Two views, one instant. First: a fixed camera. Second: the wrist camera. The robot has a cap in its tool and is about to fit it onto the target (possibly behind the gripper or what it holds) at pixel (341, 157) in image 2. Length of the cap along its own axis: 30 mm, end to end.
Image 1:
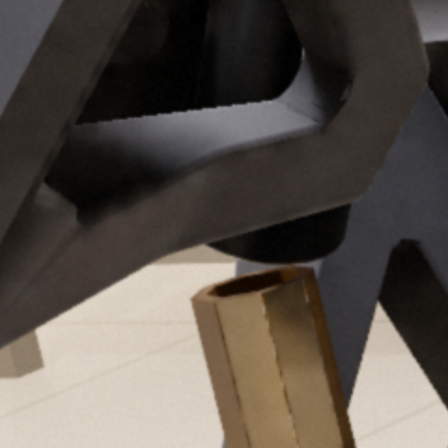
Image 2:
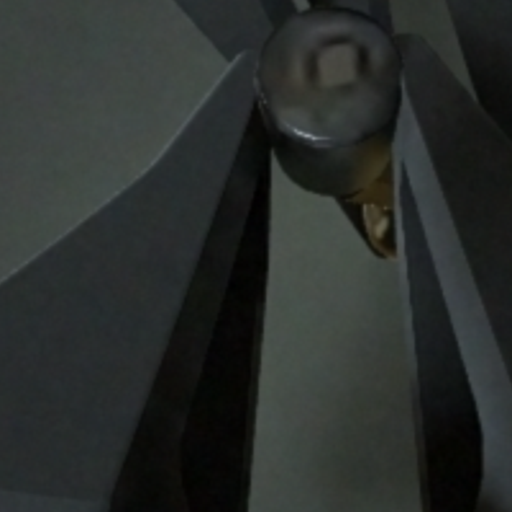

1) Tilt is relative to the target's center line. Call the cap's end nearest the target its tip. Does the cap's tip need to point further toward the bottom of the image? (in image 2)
No

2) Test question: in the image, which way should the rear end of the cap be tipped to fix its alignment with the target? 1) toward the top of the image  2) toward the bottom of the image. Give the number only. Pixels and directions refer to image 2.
2

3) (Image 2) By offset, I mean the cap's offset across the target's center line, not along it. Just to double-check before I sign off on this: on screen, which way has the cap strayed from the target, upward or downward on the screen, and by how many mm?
Upward, 1.9 mm

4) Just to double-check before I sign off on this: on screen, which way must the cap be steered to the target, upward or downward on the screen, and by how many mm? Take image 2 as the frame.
Downward, 1.9 mm

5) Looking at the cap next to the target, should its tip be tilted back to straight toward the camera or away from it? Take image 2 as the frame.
Its tip should be tilted back toward the camera.
